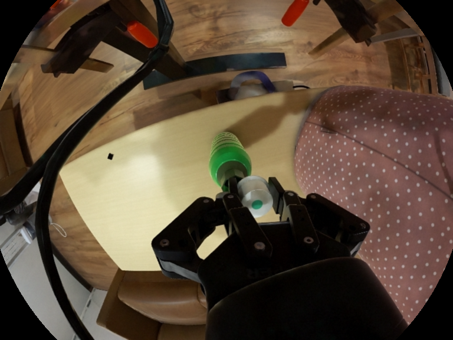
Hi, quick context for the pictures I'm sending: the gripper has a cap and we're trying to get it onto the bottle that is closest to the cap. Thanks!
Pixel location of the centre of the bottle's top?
(234, 188)
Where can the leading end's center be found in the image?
(252, 191)
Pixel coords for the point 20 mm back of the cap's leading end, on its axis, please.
(256, 202)
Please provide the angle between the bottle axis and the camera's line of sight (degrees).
28.1 degrees
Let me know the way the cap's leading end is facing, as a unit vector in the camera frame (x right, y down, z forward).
[-0.06, -0.38, 0.92]
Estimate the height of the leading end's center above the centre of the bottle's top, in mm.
15 mm
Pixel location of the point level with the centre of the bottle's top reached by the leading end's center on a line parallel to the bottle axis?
(249, 185)
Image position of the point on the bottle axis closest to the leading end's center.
(236, 194)
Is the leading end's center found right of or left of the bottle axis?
Right
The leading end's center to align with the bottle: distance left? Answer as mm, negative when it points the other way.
+16
